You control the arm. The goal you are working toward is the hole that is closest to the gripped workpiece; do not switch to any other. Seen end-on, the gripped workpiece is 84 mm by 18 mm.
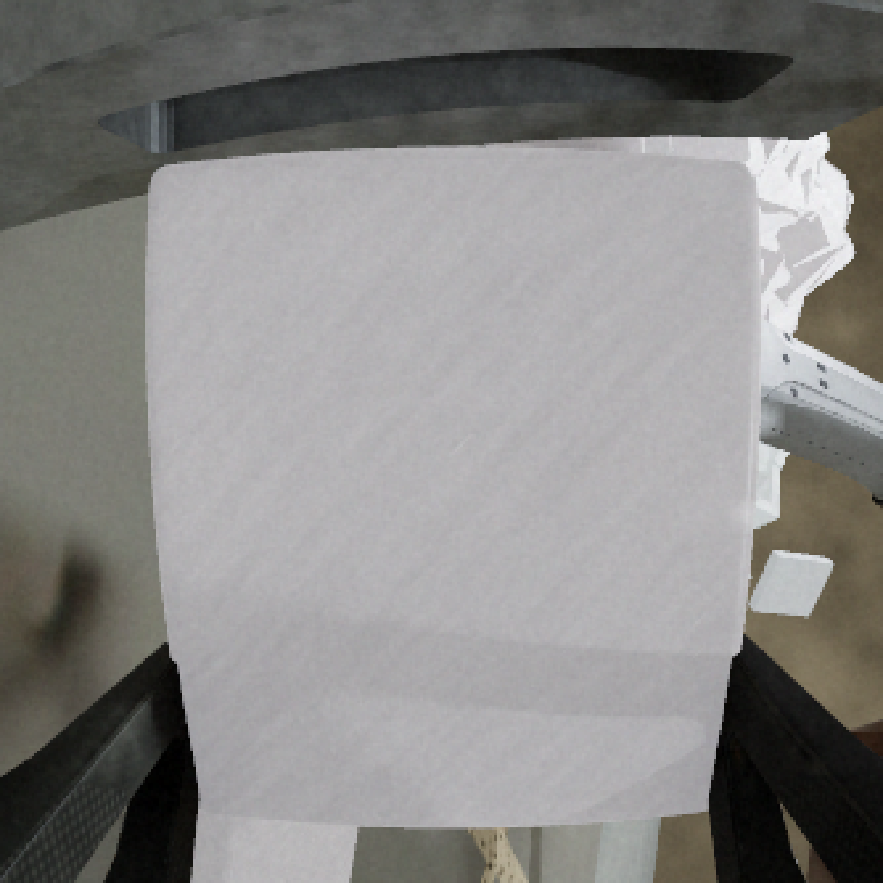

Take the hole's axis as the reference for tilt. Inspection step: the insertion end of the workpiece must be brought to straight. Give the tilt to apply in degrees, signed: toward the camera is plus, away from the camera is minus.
4°

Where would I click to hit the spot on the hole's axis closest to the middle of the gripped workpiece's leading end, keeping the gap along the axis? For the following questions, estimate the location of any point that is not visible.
x=454, y=142

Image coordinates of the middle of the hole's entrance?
x=448, y=85

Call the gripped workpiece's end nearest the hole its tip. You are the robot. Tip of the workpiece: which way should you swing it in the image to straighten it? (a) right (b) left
b

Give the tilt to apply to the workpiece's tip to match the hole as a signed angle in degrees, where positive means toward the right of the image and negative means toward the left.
-5°

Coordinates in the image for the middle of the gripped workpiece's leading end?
x=453, y=160

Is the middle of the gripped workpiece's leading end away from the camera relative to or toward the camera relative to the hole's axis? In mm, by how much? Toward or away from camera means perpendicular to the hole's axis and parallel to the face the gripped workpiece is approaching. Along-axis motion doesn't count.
away, 10.2 mm

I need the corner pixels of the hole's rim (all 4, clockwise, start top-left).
x=88, y=119, x=803, y=56, x=737, y=102, x=156, y=155

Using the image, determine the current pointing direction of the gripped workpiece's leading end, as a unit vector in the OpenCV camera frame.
[0.00, -0.99, -0.12]

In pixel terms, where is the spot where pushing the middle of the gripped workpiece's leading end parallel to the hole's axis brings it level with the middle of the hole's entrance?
x=447, y=108

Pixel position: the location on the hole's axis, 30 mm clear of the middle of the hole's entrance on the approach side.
x=472, y=314
